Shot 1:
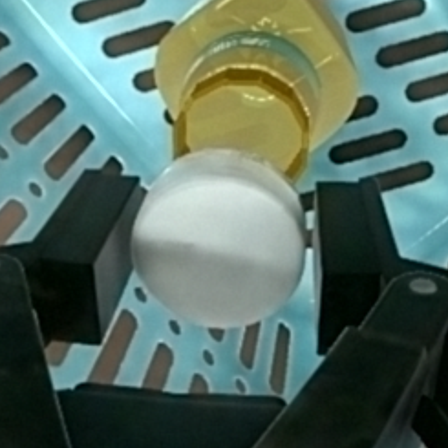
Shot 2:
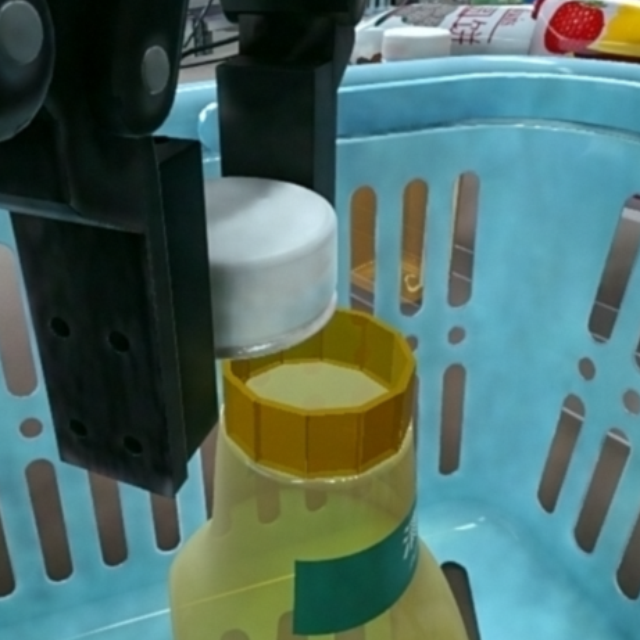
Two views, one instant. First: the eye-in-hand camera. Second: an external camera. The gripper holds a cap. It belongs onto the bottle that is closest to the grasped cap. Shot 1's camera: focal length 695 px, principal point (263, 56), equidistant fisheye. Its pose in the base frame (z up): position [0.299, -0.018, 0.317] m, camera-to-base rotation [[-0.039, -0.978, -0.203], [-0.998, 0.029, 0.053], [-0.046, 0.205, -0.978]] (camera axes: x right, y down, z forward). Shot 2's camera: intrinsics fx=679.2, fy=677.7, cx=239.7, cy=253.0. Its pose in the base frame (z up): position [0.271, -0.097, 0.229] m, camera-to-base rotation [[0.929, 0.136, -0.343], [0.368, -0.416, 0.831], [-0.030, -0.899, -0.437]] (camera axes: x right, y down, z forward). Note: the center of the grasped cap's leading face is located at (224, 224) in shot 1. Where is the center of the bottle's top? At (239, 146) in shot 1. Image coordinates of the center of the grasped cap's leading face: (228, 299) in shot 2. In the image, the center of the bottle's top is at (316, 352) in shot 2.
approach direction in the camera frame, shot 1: [0.05, -0.20, 0.98]
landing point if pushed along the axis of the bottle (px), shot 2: (229, 322)
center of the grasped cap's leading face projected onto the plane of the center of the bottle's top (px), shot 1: (226, 215)
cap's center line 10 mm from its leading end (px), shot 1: (219, 243)
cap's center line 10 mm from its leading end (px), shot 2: (225, 249)
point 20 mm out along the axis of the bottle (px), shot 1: (232, 177)

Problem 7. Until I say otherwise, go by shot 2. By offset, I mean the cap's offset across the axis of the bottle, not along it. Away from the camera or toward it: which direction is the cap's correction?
Toward the camera.

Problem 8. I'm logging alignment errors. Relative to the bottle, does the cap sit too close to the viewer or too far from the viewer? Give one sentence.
It sits too far from the viewer.

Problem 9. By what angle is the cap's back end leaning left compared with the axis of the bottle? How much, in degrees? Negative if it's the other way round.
0
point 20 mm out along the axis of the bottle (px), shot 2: (318, 246)

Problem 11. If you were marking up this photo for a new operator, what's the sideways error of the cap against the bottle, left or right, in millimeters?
Left, 15 mm

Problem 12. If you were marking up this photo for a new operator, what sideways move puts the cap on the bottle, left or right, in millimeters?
Right, 15 mm
